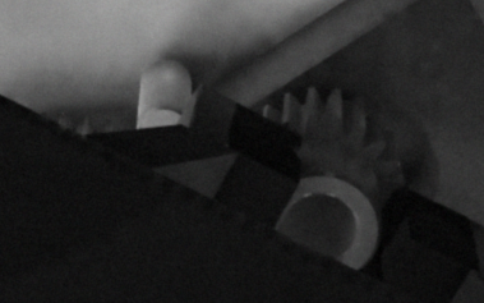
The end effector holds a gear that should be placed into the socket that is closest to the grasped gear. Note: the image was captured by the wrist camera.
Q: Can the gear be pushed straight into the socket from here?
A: Not yet. Swing the gear's tail end 5 degrees to the right and 2 degrees away from the viewer, pivoting on its leading end. Shift the gear 4.5 mm to the right and 5.0 mm away from the viewer. Then slide it straight in.
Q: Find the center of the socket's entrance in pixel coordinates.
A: (356,178)
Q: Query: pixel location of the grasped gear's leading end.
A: (320,162)
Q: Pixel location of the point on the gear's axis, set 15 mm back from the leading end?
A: (319,210)
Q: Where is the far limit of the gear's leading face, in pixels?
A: (337,234)
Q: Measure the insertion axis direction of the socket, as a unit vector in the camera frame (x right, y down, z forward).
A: [-0.08, -0.29, 0.95]
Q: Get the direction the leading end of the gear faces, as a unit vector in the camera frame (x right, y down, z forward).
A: [0.01, -0.28, 0.96]
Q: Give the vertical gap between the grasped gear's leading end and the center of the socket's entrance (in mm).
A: 2.8
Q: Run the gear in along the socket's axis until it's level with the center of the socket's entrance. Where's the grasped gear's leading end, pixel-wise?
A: (318,154)
